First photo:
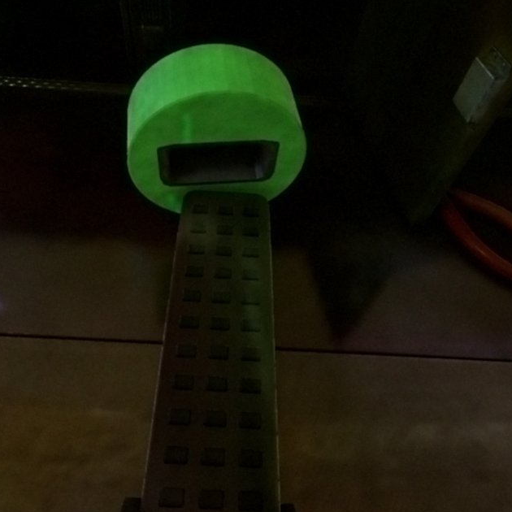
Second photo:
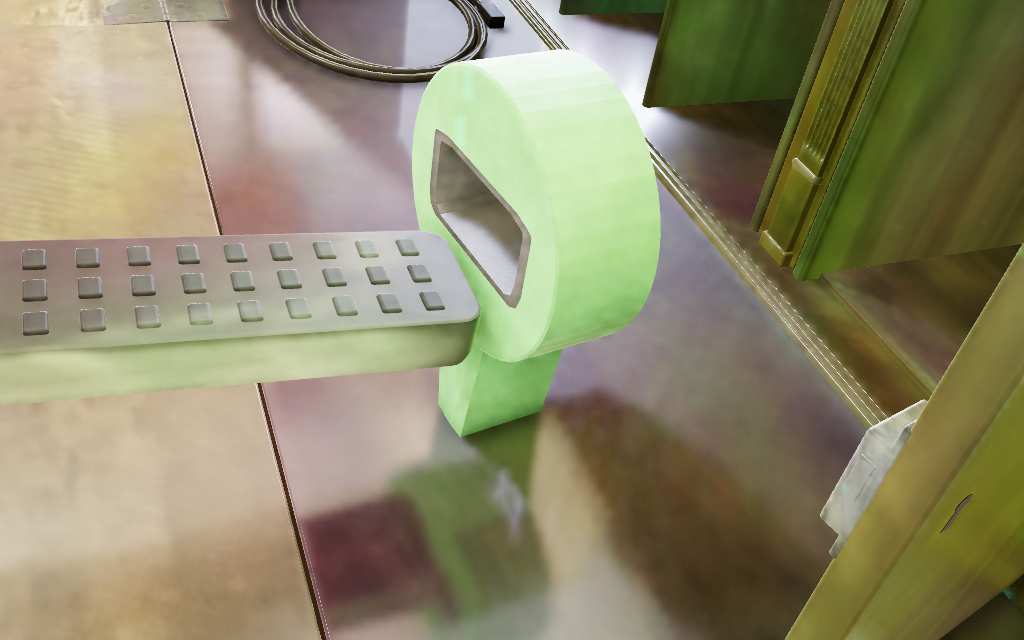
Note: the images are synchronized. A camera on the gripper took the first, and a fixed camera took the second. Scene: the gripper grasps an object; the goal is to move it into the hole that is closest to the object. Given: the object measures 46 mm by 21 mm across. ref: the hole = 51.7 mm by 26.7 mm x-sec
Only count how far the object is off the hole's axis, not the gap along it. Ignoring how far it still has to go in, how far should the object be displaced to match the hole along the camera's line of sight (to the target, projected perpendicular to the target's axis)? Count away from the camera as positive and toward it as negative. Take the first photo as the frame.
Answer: -26 mm

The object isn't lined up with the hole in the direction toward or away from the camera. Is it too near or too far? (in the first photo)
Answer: Too far

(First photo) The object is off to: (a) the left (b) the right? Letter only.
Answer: b

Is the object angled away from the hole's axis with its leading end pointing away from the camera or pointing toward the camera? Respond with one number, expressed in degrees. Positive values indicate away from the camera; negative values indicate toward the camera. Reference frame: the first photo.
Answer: 7

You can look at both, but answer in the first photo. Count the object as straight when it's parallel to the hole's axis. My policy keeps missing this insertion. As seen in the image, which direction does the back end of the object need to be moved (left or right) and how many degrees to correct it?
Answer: Right, 8 degrees
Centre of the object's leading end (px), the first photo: x=225, y=202
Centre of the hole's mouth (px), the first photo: x=218, y=164
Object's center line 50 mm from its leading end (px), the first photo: x=221, y=277
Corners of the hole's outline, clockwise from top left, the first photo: x=165, y=147, x=271, y=142, x=265, y=178, x=168, y=184
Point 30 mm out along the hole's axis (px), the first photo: x=224, y=210
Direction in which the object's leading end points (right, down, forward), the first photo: [0.03, -0.76, 0.65]
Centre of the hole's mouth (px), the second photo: x=475, y=216
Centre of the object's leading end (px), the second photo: x=459, y=295
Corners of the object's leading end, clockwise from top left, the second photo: x=445, y=234, x=486, y=312, x=473, y=359, x=435, y=279
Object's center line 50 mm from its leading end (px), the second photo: x=299, y=304
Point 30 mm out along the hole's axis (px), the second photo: x=383, y=236
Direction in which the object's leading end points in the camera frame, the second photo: [0.91, -0.06, 0.41]
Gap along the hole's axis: 5 mm
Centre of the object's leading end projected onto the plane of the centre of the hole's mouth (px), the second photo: x=472, y=292
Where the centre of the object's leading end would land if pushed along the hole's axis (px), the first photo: x=224, y=195

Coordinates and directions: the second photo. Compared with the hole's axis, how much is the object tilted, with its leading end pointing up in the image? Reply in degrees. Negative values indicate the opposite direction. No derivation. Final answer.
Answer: -10

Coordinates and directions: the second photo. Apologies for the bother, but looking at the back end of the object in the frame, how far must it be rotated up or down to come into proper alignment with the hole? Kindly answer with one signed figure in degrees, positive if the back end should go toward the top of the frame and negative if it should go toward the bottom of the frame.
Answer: -10°

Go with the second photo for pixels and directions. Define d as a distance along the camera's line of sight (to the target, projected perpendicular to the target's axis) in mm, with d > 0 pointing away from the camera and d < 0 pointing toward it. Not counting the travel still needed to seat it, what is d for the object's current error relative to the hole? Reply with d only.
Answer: 14
